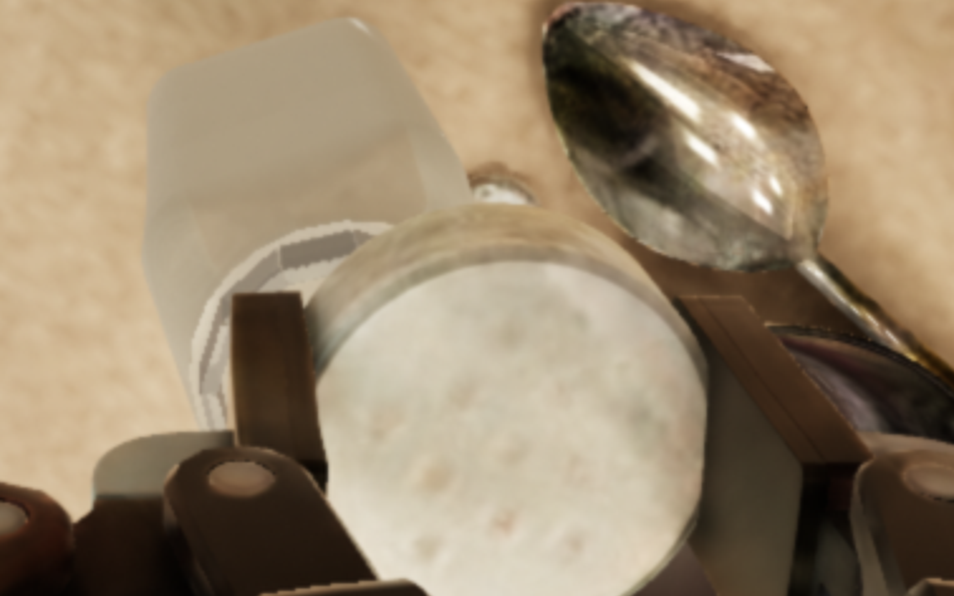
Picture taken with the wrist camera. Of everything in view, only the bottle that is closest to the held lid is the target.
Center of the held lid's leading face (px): x=477, y=388
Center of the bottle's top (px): x=352, y=397
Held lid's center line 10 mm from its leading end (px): x=494, y=429
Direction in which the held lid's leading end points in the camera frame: [-0.01, -0.30, 0.95]
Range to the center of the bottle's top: 20.0 cm

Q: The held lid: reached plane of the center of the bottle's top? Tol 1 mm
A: No
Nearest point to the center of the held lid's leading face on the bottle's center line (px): x=372, y=487
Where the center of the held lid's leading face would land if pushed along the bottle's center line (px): x=444, y=308
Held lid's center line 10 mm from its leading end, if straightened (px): x=493, y=430

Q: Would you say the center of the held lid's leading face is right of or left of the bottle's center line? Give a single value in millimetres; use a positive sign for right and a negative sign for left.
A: 13.3

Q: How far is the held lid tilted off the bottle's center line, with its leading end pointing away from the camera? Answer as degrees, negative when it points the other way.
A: 0.1

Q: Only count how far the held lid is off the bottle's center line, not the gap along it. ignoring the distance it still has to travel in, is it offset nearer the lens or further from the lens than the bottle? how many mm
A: nearer the lens, 7.4 mm

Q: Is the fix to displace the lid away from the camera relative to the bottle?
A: Yes

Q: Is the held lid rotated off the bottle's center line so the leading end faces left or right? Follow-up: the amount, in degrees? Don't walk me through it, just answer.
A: 0.7 degrees left

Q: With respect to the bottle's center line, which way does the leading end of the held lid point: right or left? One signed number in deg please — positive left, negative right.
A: 0.7
